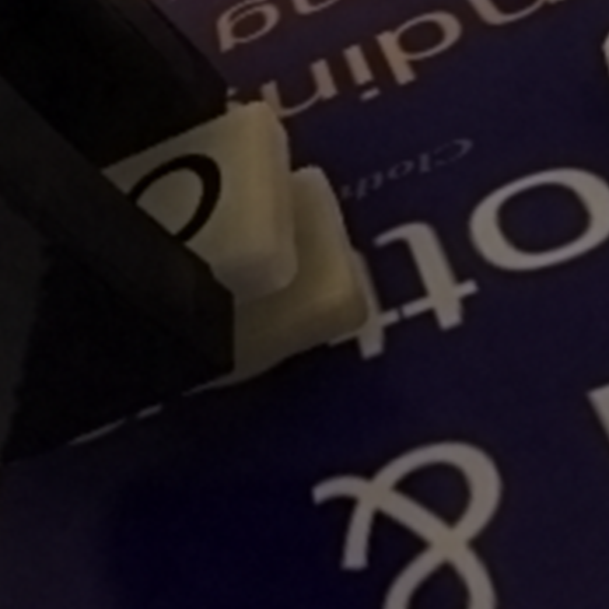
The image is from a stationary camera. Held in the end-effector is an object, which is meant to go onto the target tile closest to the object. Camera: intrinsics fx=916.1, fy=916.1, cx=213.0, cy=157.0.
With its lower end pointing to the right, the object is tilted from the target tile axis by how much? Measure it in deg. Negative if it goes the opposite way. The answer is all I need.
6
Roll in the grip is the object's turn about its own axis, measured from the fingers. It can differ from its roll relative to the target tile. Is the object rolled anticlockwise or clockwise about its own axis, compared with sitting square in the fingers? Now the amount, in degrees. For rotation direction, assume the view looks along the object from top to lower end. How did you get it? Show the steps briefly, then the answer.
Across its lower end, its midline runs from (101, 274) to (293, 197)
Square in the fingers, that would run from (101, 275) to (293, 196)
So it's rolled about 0°
=> 0°
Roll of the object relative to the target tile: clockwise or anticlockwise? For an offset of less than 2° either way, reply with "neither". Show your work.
Across its lower end, its midline runs from (101, 274) to (293, 197)
Matched to the target tile, that would run from (100, 284) to (292, 187)
So it's rolled about 7° clockwise
=> Clockwise
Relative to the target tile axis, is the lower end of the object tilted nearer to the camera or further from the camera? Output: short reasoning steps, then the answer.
Lower end at (193, 237)
10 mm back along its center line: (128, 160)
If it were straight, that would be at (138, 150)
The difference has a component of 2.0 px nearer to the camera
At about 6.03 px/mm, that's 2.0 / 6.03 = 0.3 mm
Its top leans asin(0.3 / 10) = 2° that way, so its lower end points further from the camera
=> Further
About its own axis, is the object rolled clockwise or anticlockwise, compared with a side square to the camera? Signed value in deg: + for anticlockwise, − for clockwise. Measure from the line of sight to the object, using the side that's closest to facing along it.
-29
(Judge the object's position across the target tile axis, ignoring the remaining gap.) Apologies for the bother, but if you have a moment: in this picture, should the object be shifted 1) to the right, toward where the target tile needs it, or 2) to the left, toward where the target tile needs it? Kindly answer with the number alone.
1
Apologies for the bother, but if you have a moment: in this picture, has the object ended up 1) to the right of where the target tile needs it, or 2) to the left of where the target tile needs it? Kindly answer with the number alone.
2
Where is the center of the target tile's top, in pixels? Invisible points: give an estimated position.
(236, 256)
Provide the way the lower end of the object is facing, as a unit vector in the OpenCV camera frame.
[0.50, 0.66, 0.55]
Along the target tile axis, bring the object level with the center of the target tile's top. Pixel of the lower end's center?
(218, 278)
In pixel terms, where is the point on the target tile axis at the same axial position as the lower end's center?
(211, 216)
